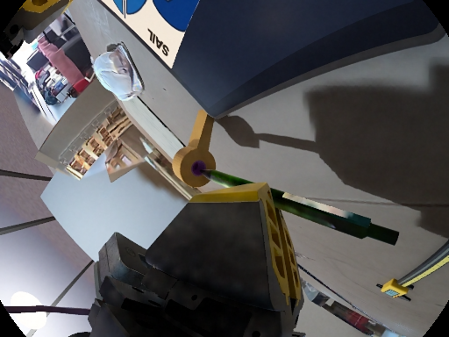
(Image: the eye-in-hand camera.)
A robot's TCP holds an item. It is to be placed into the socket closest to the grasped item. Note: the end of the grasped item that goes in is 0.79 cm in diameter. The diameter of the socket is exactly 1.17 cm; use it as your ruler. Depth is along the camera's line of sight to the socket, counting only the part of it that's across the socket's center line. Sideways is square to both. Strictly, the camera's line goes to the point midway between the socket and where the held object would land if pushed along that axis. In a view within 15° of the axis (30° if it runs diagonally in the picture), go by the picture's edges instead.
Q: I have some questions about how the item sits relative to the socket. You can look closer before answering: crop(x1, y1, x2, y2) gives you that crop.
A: crop(150, 120, 250, 220)
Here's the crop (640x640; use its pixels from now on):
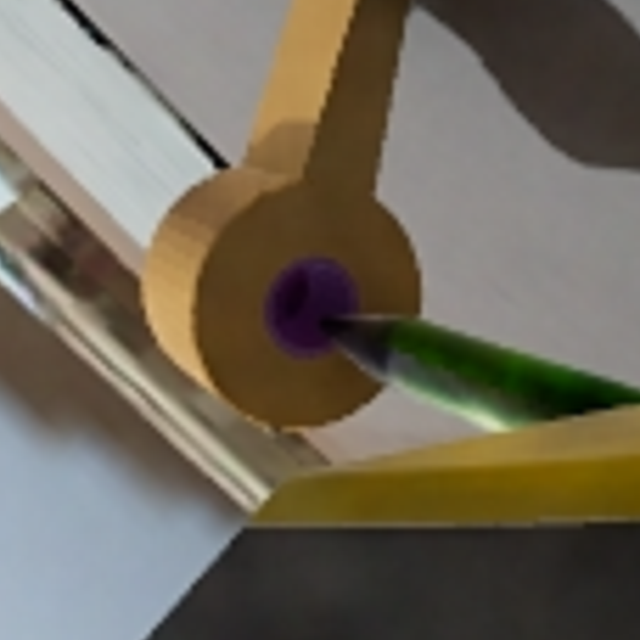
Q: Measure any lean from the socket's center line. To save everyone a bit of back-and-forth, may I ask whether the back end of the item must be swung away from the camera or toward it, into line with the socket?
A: Toward
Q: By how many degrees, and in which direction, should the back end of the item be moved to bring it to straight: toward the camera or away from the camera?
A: 4°, toward the camera
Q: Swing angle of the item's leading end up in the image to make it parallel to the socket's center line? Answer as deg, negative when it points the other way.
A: +4
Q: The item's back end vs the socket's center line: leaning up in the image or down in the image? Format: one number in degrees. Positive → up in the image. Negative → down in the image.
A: +4
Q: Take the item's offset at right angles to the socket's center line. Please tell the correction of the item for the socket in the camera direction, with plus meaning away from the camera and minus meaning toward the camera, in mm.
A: -2 mm
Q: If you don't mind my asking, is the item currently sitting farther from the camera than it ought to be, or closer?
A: farther
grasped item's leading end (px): [324, 324]
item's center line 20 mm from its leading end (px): [405, 354]
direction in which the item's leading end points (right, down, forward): [-0.61, -0.17, 0.77]
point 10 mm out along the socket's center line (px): [343, 323]
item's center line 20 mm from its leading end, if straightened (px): [391, 358]
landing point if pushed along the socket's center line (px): [322, 323]
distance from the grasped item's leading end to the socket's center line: 3 mm
